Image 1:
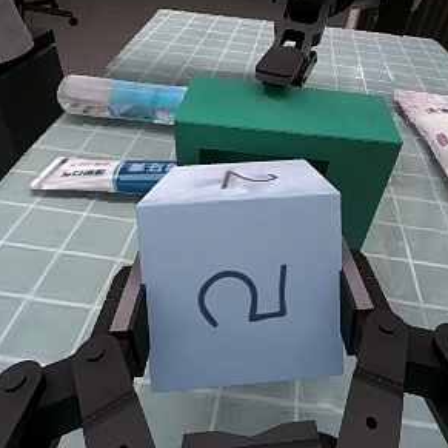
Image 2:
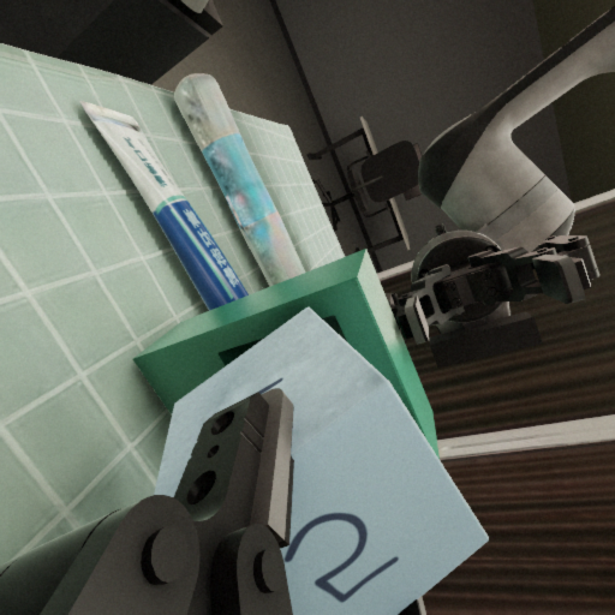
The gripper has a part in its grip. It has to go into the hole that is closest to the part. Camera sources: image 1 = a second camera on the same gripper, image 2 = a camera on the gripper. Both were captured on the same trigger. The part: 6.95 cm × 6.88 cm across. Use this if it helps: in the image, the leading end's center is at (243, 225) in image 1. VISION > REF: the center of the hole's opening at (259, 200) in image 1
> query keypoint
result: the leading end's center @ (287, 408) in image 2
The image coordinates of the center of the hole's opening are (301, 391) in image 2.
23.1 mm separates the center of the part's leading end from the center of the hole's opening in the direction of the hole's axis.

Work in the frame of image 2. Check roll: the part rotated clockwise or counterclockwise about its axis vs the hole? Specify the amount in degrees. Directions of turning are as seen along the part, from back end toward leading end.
7.3° counterclockwise
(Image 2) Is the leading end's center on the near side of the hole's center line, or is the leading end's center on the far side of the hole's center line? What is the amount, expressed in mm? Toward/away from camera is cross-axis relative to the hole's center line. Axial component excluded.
7.7 mm to the near side
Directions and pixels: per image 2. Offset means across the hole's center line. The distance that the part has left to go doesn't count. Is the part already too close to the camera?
Yes
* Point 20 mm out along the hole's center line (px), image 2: (290, 417)
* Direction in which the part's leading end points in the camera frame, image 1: [-0.07, -0.11, 0.99]
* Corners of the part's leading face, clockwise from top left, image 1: (173, 166), (305, 159), (309, 280), (182, 290)
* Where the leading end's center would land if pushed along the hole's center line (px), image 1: (247, 194)
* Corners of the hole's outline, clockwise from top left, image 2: (217, 353), (334, 314), (388, 430), (276, 449)
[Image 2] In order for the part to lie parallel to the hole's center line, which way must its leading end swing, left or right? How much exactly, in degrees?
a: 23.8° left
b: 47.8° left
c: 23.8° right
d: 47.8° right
c
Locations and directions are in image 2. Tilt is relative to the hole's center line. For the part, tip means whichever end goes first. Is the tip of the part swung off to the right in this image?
No.
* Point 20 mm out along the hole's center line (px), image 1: (257, 226)
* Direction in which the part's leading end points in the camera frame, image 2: [-0.26, -0.25, 0.93]
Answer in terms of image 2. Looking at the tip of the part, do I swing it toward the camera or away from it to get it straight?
Toward
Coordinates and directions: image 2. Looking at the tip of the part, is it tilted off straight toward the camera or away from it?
Away
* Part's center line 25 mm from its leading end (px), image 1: (243, 243)
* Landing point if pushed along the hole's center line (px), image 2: (300, 378)
